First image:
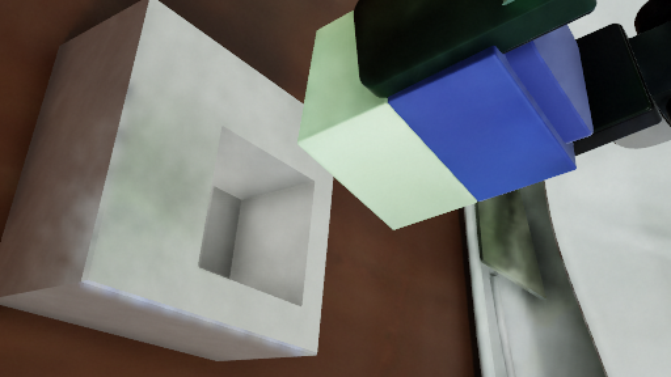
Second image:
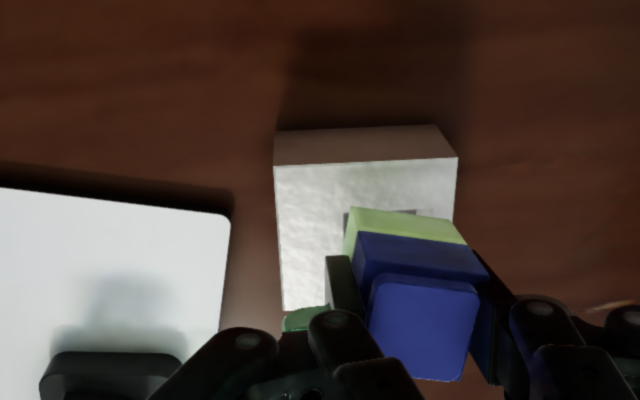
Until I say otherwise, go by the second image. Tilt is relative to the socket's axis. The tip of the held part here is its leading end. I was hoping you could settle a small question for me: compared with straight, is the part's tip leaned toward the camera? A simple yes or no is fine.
No
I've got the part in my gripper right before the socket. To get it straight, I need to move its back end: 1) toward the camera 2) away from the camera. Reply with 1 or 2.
2
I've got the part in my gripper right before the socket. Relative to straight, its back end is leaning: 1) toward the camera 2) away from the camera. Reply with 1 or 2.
1
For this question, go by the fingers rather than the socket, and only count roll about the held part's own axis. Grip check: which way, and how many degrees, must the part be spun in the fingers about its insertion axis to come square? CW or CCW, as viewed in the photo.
CCW 10°
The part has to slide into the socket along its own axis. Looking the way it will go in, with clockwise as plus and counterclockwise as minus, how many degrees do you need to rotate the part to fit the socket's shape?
-11°
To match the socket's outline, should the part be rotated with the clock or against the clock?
against
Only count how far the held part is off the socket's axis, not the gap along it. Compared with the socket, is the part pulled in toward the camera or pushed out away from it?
Pulled in
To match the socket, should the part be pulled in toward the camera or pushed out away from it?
Pushed out
